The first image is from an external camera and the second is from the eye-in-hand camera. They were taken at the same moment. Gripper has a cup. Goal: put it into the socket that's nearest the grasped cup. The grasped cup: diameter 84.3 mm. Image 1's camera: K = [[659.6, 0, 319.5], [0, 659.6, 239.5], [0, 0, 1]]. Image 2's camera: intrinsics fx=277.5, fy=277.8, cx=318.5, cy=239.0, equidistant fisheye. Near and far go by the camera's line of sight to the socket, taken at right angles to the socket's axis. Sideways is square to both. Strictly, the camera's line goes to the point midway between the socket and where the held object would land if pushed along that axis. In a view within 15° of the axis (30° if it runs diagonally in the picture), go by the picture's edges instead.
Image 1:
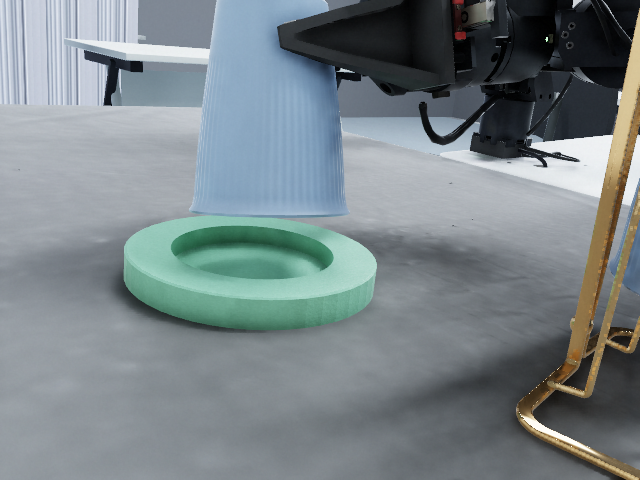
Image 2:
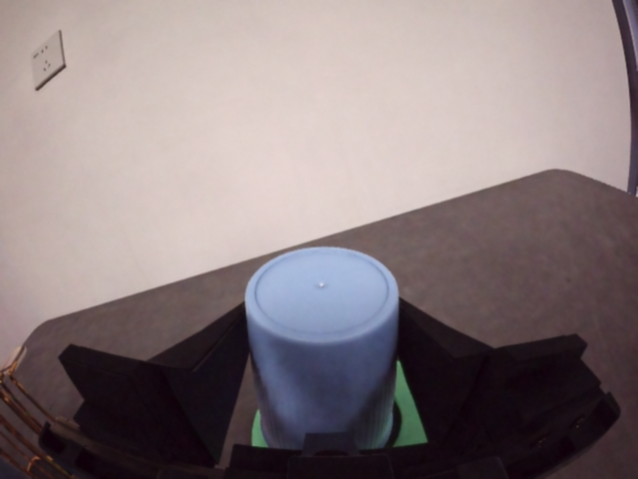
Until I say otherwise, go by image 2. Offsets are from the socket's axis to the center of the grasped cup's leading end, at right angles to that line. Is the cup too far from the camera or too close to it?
Too close to the camera, by 4.2 mm.
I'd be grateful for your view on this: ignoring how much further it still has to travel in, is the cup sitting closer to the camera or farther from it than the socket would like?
closer
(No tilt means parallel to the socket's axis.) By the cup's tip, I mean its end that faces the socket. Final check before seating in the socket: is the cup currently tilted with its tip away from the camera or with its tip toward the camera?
It is tilted with its tip 6° away from the camera.
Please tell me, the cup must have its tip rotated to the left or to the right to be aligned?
To the right.
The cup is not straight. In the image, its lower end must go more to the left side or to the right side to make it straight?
right
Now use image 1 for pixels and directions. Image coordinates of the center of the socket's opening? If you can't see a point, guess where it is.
(253, 249)
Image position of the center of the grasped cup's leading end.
(270, 213)
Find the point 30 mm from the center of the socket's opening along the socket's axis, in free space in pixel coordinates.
(257, 195)
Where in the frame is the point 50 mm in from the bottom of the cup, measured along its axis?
(270, 117)
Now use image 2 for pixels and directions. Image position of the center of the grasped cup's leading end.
(326, 415)
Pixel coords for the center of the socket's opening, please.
(339, 420)
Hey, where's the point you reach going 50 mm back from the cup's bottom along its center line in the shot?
(324, 373)
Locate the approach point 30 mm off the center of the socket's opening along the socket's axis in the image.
(329, 400)
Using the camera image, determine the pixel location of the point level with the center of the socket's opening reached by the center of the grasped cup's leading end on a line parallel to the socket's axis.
(333, 428)
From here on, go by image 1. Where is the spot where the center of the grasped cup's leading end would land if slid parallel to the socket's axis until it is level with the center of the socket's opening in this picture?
(267, 251)
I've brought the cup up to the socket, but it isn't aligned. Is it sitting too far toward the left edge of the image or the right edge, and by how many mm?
The right edge, 7.4 mm
